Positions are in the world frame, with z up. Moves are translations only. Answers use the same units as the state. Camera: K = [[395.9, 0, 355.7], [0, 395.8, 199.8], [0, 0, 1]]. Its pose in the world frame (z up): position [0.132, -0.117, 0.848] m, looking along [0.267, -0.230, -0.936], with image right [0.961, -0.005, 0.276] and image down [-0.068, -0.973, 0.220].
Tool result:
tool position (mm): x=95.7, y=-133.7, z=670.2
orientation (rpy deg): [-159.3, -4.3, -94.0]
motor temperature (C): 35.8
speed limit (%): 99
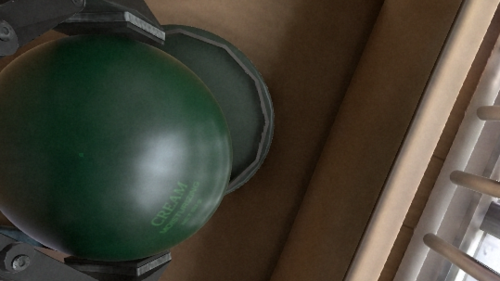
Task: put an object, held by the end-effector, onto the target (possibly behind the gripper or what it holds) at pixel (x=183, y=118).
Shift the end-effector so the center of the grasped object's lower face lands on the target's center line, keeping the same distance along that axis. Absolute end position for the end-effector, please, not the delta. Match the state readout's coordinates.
x=114.2, y=-123.3, z=670.2

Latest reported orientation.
[-159.3, -4.3, -94.0]

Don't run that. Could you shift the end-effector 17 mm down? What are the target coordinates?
x=95.7, y=-133.7, z=653.2
